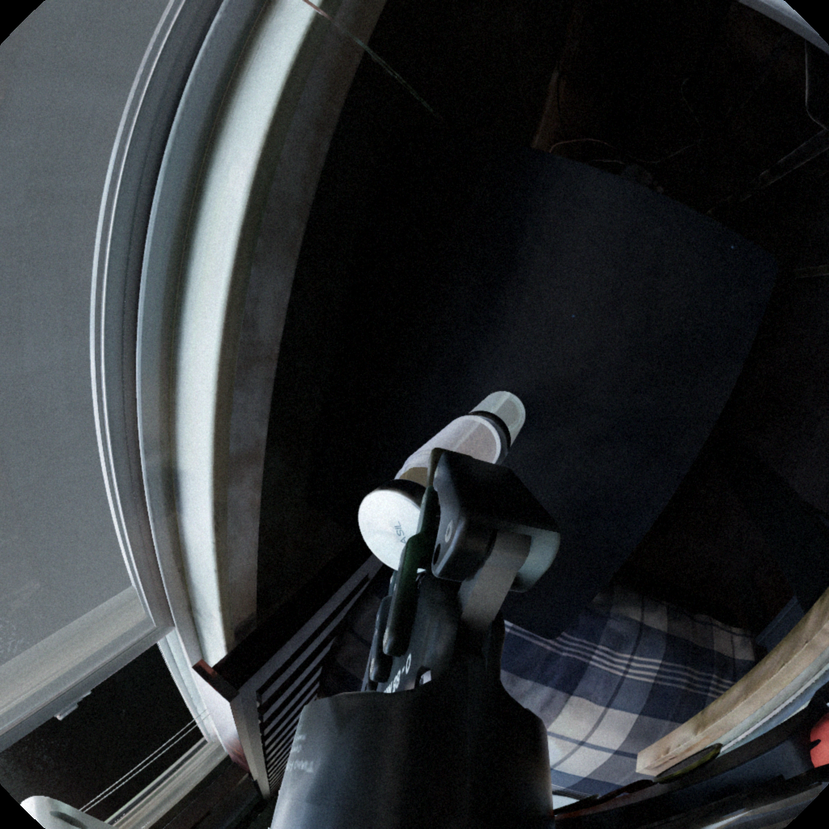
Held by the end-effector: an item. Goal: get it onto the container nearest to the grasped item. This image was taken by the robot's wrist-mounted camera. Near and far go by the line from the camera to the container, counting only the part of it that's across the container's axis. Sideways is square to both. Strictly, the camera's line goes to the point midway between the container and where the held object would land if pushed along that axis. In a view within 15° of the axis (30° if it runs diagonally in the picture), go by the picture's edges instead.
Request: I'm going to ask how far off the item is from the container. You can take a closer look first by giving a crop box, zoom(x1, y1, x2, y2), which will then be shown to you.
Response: zoom(330, 420, 520, 610)
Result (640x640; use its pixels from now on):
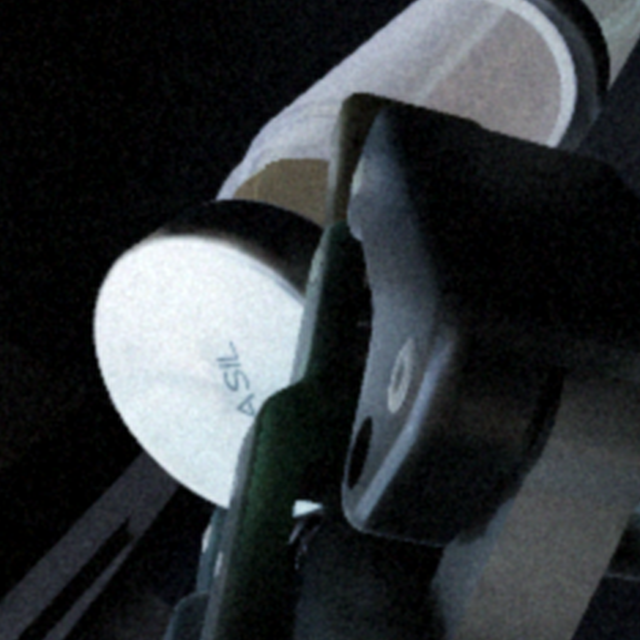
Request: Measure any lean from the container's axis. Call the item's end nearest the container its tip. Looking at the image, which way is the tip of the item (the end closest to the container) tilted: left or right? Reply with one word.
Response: right
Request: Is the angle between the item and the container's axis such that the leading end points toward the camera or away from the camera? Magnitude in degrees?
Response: Toward, 4°
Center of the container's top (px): (320, 258)
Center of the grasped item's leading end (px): (275, 340)
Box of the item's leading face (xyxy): [148, 197, 417, 471]
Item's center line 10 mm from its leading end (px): (236, 374)
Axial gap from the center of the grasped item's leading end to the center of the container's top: 24.0 mm
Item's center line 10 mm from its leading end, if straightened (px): (243, 376)
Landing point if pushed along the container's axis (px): (341, 264)
